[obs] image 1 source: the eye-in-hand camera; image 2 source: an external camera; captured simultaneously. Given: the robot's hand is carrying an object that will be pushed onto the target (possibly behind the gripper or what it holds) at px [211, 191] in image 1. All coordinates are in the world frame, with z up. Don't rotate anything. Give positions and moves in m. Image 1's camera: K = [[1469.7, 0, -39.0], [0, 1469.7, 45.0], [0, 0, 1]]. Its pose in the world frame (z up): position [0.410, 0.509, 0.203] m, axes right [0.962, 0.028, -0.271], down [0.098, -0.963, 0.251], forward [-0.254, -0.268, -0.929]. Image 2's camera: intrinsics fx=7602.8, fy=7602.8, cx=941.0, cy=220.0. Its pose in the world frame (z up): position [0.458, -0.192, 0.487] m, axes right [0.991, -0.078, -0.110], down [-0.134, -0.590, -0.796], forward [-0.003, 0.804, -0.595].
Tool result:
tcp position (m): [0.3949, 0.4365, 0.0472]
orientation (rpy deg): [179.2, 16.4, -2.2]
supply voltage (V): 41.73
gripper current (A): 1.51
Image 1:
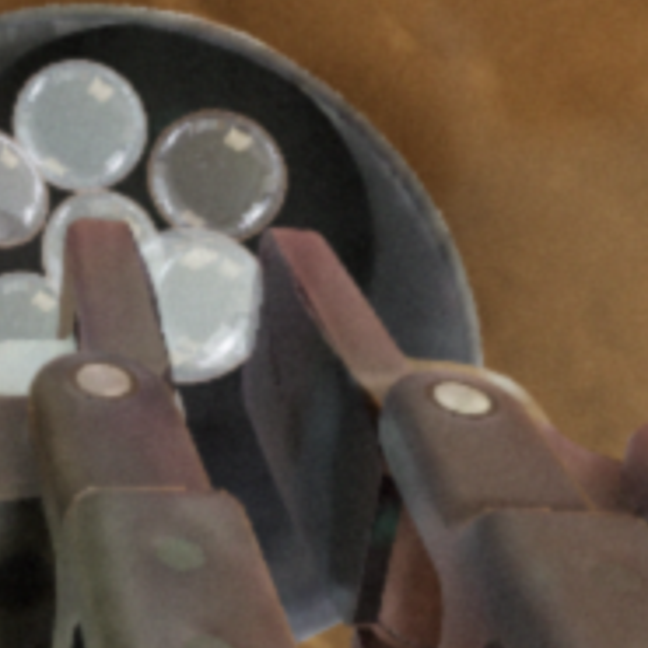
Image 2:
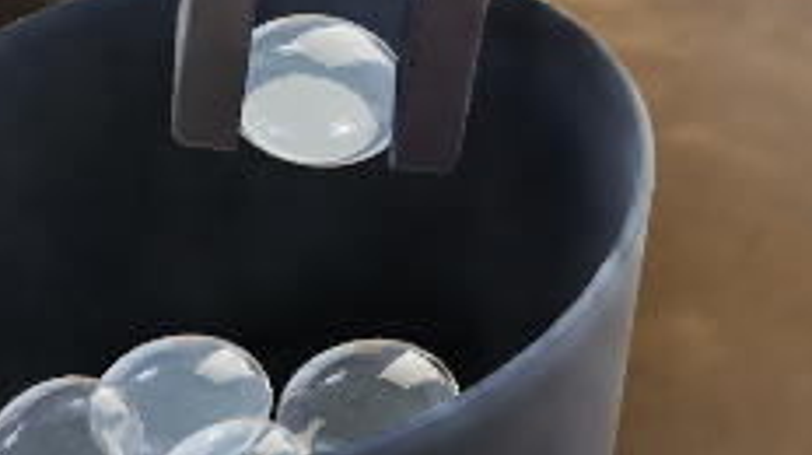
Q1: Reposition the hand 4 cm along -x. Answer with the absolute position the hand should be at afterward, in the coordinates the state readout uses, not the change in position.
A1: [0.3549, 0.4365, 0.0472]
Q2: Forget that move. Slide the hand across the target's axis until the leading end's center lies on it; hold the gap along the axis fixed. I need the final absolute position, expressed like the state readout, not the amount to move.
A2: [0.3947, 0.4367, 0.0472]
